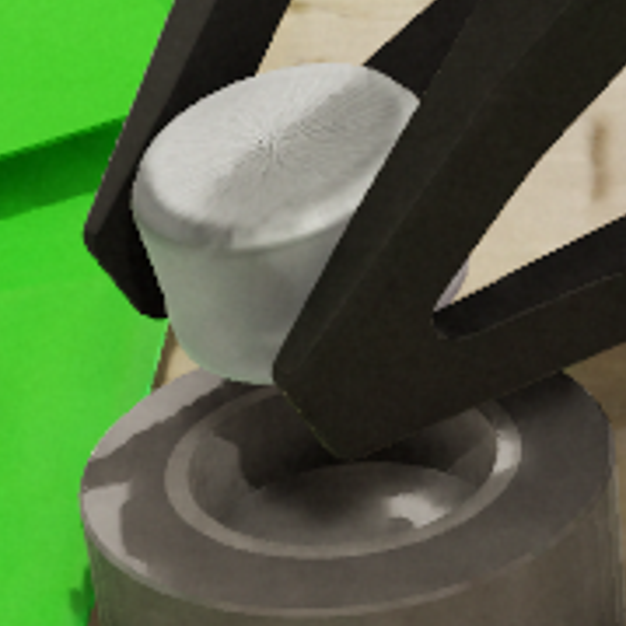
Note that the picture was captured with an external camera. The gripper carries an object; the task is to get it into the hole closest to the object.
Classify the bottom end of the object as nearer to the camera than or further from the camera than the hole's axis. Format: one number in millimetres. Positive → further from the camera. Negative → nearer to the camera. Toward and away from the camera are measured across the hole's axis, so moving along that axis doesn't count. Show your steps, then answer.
Leading end at (319, 285), hole at (340, 459)
Gap along the axis ≈ 18.5 mm
Pushed straight in, it lands at (338, 435)
Its miss has a component of 23.5 px further from the camera
Scale that way ≈ 4.91 px/mm
Offset = 23.5 / 4.91 = 4.8 mm
Answer: 4.8
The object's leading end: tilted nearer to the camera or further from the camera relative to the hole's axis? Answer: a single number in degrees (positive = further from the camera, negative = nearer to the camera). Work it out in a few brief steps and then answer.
If it were straight, the object would be seen about 62° from end-on
It's seen about 55° from end-on
Its tail end leans 62 - 55 = 7° nearer to the camera, so its leading end points further from the camera
Answer: 7
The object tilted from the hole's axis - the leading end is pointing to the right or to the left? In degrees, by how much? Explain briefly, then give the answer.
Leading end at (319, 285)
10 mm back along its center line: (293, 209)
If it were straight, that would be at (308, 199)
The difference has a component of 16.4 px to the left
At about 9.95 px/mm, that's 16.4 / 9.95 = 1.6 mm
Its tail end leans asin(1.6 / 10) = 9° that way, so its leading end points to the right
Answer: 9 degrees right
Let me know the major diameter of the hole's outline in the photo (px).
313
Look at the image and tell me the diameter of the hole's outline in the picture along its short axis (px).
162
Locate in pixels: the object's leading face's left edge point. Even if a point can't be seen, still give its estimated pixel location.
(173, 324)
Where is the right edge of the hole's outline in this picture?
(497, 439)
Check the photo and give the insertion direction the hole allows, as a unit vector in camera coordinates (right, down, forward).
[0.20, 0.85, 0.49]
